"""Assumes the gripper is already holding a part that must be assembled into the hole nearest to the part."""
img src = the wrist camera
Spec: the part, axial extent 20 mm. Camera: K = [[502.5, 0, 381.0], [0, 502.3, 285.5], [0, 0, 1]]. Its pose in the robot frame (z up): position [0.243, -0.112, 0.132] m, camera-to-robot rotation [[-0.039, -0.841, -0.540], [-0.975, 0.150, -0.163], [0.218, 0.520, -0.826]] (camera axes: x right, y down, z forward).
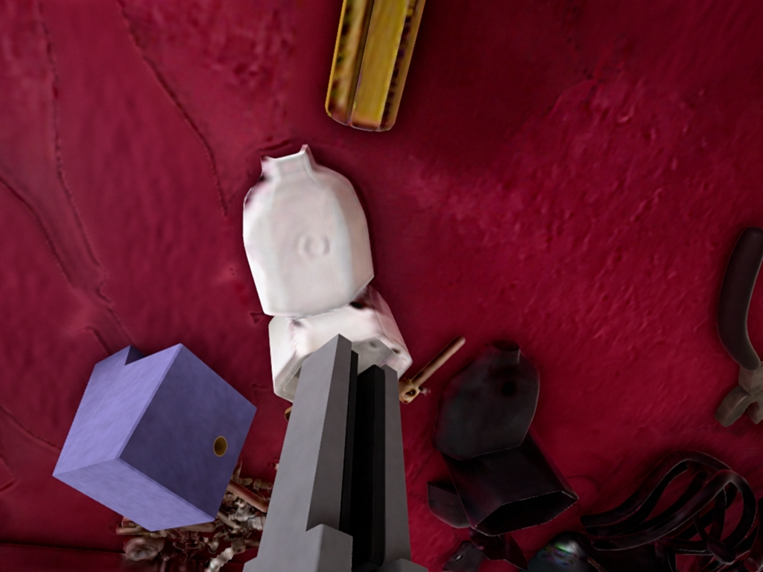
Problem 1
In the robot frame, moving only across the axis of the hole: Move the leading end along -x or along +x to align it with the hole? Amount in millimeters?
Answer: +x, 1.2 mm

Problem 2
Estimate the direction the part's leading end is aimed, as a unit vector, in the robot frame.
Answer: [-0.62, 0.74, -0.27]

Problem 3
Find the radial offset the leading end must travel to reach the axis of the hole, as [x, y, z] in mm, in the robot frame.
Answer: [1.2, 3.3, 5.5]

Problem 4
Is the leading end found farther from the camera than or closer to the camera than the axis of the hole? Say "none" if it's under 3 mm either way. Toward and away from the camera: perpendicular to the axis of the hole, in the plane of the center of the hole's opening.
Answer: Farther

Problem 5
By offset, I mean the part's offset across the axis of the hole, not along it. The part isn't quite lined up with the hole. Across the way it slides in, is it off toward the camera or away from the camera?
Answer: away

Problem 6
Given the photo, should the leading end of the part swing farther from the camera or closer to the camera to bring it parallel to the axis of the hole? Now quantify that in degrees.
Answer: Closer, 3.2°

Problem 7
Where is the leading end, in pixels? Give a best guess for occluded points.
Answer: (287,416)

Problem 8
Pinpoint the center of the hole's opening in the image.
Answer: (220,446)

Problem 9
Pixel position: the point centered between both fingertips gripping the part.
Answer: (350,369)

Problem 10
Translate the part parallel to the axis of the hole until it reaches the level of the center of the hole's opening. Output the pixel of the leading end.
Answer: (234,431)
